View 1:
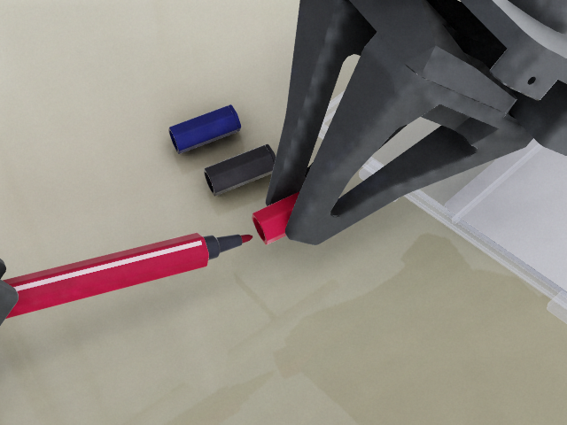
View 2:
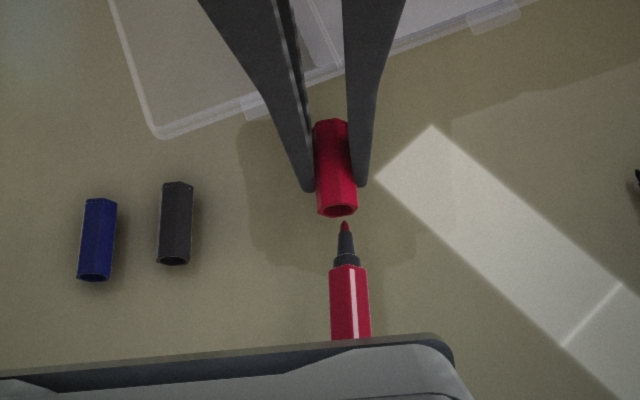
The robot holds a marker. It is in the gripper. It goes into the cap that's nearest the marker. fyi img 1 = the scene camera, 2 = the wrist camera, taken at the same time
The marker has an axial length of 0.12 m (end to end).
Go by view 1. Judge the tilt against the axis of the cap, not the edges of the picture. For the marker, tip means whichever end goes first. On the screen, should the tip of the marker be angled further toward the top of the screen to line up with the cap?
Yes
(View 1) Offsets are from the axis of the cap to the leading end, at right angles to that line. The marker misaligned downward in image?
Yes
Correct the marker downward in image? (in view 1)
No
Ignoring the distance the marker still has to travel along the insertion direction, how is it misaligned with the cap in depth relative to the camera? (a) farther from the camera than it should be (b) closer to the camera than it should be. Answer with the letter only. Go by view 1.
b
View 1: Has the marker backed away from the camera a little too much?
No
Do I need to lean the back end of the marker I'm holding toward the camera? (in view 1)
No.
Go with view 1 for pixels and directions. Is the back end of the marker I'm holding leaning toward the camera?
Yes.
